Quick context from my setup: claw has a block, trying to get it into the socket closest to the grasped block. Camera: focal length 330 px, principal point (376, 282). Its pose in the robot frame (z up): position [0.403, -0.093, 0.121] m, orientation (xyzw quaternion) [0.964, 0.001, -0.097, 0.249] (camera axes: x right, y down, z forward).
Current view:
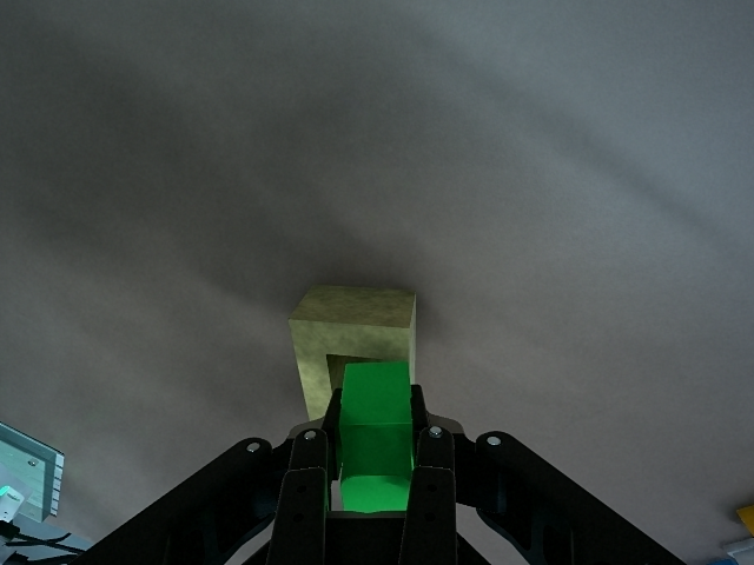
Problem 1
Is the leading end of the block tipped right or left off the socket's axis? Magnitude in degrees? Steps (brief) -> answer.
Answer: Leading end at (380, 406)
50 mm back along its center line: (379, 503)
If it were straight, that would be at (358, 502)
The difference has a component of 20.3 px right
At about 2.43 px/mm, that's 20.3 / 2.43 = 8.4 mm
Its back end leans asin(8.4 / 50) = 10° that way, so its leading end points left
So: Left, 10 degrees

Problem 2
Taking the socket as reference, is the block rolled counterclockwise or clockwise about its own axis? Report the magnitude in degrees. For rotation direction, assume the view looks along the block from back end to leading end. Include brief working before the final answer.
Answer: Across its leading end, its midline runs from (351, 407) to (408, 405)
Matched to the socket, that would run from (351, 406) to (408, 405)
So it's rolled about 1° counterclockwise
So: Counterclockwise, 1 degree

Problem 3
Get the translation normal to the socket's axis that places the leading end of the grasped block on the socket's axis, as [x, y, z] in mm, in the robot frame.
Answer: [-14.8, -6.1, 0.0]

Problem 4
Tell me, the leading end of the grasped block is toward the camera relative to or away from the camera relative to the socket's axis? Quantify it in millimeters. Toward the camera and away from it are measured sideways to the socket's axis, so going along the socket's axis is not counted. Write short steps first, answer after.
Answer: Leading end at (380, 406), socket at (358, 398)
Gap along the axis ≈ 9.1 mm
Pushed straight in, it lands at (382, 393)
Its miss has a component of 11.2 px toward the camera
Scale that way ≈ 1.19 px/mm
Offset = 11.2 / 1.19 = 9.4 mm
So: Toward, 9.4 mm

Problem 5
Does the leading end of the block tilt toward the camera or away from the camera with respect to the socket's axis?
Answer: Away

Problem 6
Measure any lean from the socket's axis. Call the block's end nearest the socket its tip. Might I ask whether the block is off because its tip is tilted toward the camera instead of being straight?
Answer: No

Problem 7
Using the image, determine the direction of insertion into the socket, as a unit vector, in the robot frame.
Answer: [0.00, 0.00, -1.00]

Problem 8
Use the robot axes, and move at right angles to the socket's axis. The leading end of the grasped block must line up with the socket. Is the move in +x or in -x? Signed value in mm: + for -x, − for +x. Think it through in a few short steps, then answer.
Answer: Move right ≈ -12.9 mm, along [0.97, -0.23, 0.00]
Move away from the camera ≈ 9.4 mm, along [-0.23, -0.97, 0.00]
x: -12.9 × 0.97 + 9.4 × -0.23 = -14.7 mm
So: 14.7
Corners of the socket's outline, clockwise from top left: (325, 353), (383, 359), (387, 437), (337, 430)
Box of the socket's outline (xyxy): [325, 353, 387, 437]
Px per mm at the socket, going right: 1.7
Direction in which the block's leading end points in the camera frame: [0.01, -0.47, 0.88]
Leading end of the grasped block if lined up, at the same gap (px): (354, 410)
